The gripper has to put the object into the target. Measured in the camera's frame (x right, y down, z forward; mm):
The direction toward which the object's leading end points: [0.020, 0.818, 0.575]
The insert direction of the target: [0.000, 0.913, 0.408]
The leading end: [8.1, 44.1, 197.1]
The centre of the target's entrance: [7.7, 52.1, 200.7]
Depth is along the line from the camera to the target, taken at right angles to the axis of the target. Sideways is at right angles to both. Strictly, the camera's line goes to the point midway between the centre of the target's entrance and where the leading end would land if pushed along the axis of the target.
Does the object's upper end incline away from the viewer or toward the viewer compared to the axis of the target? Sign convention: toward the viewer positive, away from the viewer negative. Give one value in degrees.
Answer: +11

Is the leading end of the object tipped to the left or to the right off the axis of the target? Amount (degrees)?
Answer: right, 1°

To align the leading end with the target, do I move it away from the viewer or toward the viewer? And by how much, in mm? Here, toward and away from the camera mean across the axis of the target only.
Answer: 0 mm
